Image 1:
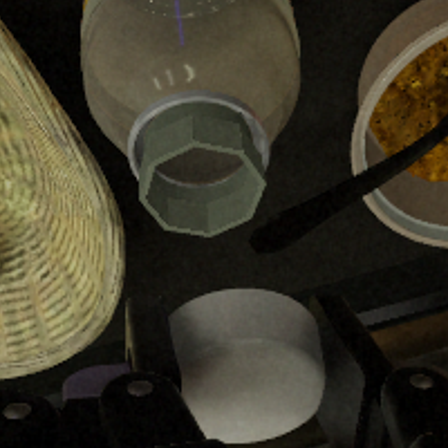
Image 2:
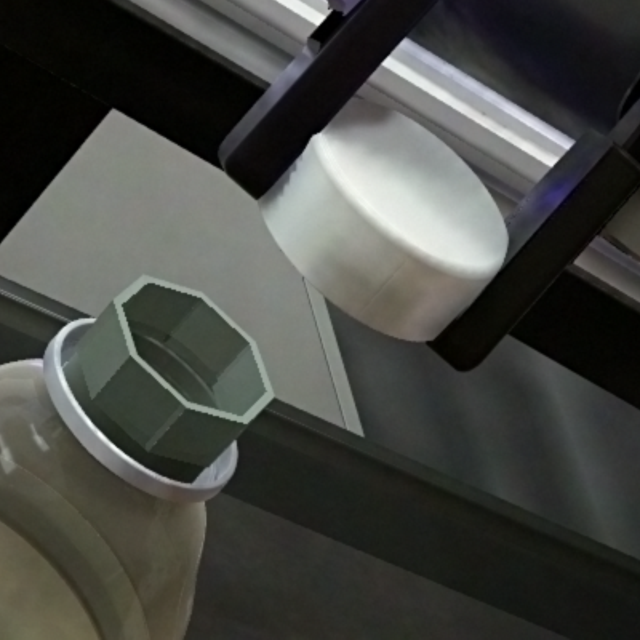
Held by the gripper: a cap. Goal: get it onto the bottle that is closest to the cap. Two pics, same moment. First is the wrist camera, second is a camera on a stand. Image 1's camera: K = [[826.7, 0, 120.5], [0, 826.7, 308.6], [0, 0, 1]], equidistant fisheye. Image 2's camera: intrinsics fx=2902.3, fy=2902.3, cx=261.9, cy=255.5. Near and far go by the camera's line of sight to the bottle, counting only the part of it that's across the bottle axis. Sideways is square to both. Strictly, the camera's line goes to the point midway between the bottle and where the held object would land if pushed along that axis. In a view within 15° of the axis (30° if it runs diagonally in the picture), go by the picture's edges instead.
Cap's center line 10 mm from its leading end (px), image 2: (398, 200)
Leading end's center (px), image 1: (237, 344)
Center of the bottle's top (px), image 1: (202, 192)
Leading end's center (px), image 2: (355, 249)
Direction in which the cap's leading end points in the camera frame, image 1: [0.02, -0.74, 0.67]
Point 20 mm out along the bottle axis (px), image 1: (209, 255)
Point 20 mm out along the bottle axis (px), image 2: (275, 260)
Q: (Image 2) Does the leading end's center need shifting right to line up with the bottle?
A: No
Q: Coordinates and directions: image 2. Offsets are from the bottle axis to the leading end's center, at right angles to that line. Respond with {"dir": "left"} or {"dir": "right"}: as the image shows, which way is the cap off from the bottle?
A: {"dir": "right"}
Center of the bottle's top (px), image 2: (196, 348)
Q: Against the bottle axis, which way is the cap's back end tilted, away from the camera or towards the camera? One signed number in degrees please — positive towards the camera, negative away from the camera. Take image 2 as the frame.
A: -1
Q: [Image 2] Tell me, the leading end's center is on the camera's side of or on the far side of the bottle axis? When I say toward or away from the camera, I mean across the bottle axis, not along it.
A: Camera's side
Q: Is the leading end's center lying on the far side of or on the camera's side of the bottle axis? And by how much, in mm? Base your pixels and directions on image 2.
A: 9.7 mm to the camera's side
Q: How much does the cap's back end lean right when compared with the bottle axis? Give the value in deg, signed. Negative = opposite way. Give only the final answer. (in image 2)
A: -1
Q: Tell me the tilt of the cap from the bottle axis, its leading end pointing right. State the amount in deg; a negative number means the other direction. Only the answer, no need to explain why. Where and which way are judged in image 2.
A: 1
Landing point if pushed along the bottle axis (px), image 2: (209, 407)
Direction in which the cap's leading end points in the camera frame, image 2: [-0.58, 0.67, 0.47]
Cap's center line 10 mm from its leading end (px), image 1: (241, 383)
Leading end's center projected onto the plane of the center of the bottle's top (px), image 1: (223, 227)
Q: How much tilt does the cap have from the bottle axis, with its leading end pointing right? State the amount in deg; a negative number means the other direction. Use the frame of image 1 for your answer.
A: 1
